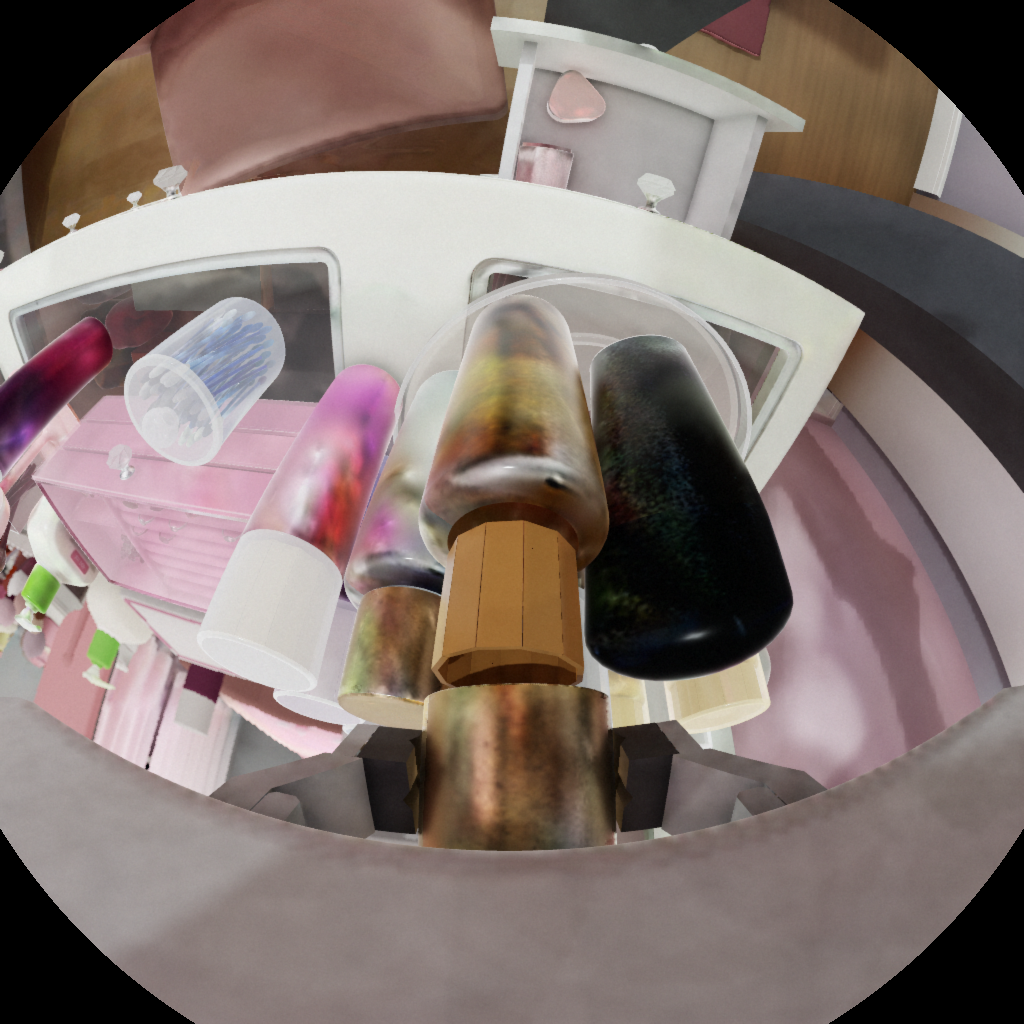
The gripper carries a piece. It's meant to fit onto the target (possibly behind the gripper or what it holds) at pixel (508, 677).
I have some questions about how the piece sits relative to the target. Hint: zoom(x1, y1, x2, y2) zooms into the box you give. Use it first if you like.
zoom(390, 550, 740, 900)
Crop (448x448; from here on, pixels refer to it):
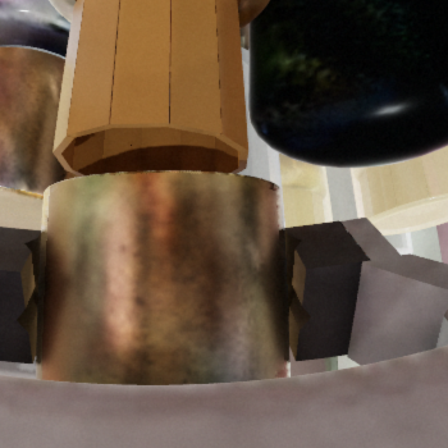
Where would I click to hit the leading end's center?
(163, 199)
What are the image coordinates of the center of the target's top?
(151, 163)
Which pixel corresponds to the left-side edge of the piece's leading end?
(45, 196)
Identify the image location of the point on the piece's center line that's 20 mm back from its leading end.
(163, 314)
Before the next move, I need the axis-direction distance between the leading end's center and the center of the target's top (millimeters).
6.6
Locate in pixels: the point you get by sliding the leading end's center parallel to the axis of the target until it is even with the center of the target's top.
(163, 164)
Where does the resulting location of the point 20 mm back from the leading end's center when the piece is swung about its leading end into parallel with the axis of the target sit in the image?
(161, 314)
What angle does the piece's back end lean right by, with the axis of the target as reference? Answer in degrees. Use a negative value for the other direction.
+1
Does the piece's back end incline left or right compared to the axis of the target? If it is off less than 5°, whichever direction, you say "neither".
neither
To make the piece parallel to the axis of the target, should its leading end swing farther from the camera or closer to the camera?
farther
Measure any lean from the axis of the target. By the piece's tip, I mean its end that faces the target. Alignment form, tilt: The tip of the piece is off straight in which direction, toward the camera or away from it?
The tip is off straight by 5° toward the camera.
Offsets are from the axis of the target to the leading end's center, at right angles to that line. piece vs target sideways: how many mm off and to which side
2.0 mm, right
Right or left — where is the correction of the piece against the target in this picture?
Left
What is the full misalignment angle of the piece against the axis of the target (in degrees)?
5
